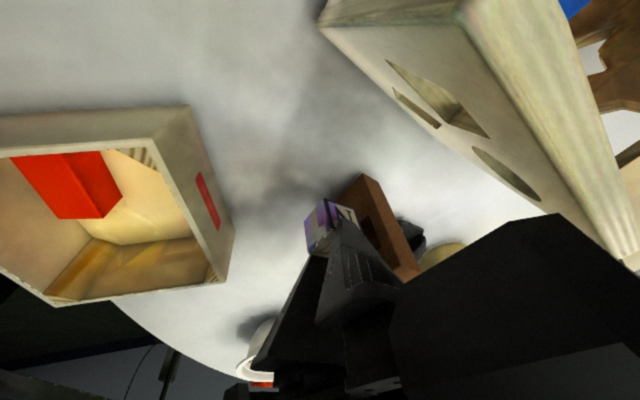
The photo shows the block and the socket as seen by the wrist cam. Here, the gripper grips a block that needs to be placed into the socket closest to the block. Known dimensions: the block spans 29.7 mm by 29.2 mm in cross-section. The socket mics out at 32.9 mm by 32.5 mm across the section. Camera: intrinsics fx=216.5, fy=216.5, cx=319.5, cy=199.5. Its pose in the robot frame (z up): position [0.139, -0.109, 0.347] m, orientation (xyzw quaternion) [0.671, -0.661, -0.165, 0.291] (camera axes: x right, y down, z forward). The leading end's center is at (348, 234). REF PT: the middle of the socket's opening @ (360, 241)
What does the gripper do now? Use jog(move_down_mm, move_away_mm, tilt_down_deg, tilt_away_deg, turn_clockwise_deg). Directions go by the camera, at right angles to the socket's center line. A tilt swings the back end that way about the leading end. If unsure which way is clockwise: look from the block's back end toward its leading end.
jog(1.8, 3.8, -5, 0, 0)

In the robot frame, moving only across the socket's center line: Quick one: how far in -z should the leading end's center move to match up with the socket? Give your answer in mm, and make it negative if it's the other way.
+2.0

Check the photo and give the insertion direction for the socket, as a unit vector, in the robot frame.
[-0.51, -0.86, 0.00]

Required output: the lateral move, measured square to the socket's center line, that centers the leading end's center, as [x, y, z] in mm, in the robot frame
[-3.2, 1.9, -2.0]
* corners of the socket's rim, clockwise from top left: (343, 236), (369, 214), (381, 247), (351, 269)
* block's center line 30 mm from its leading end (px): (315, 225)
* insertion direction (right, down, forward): [0.81, 0.37, 0.46]
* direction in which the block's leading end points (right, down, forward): [0.84, 0.28, 0.47]
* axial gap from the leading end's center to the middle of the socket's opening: 16.2 mm
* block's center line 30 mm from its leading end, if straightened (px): (316, 221)
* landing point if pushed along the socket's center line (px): (364, 240)
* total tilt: 5.0 deg
